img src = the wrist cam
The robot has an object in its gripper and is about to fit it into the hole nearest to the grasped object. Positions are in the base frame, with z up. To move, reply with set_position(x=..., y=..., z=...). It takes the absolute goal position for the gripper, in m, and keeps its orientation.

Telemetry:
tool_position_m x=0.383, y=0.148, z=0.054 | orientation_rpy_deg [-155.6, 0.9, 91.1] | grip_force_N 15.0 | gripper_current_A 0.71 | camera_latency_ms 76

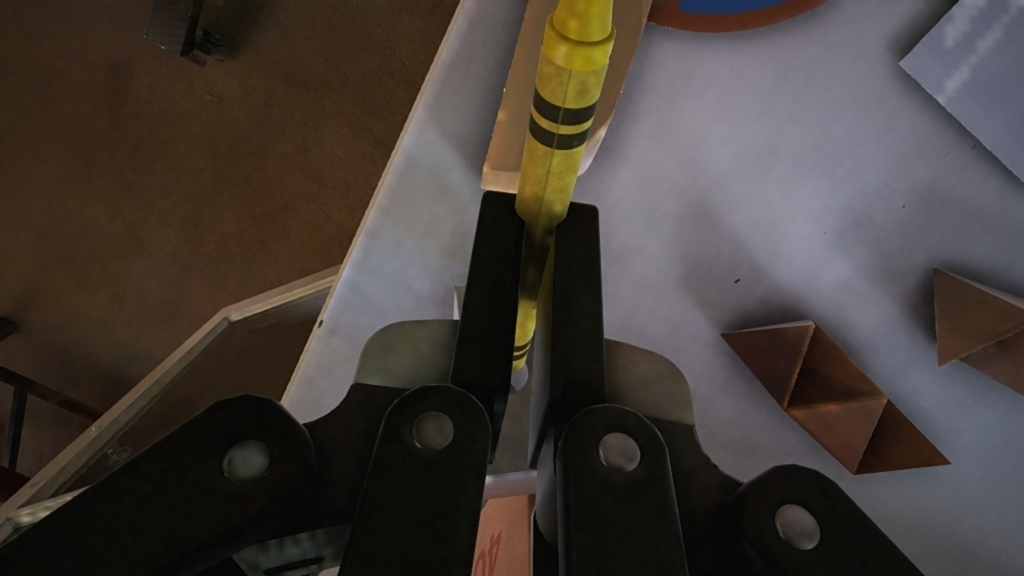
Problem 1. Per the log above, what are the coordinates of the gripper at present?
x=0.383, y=0.148, z=0.054

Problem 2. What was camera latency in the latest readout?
76 ms
